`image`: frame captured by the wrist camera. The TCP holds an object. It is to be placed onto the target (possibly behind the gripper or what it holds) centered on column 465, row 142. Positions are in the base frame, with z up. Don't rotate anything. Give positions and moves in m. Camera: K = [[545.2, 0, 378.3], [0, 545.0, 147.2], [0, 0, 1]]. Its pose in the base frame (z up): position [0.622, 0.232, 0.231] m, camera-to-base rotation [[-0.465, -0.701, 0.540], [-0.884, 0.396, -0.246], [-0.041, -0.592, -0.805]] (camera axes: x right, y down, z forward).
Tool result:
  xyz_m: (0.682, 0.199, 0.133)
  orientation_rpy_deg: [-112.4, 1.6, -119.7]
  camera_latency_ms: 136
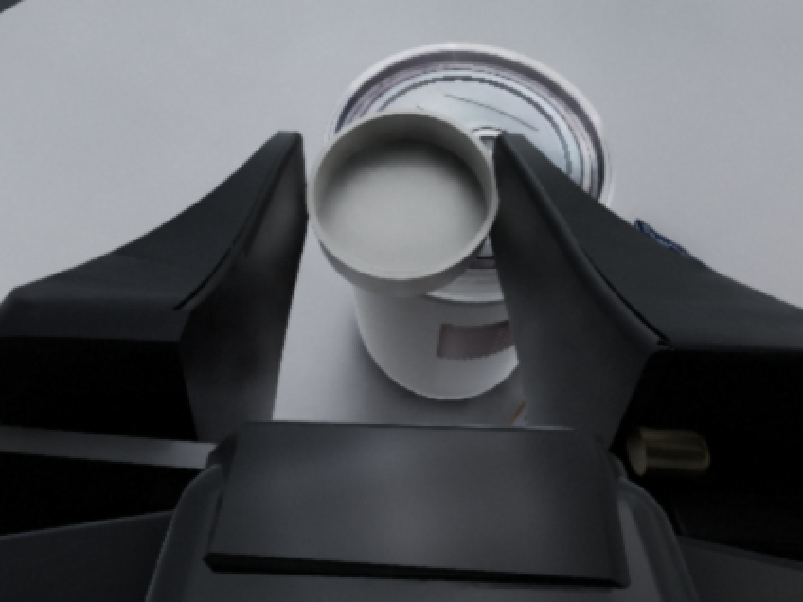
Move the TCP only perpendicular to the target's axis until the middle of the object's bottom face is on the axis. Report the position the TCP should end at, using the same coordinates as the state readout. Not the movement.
(0.696, 0.173, 0.133)
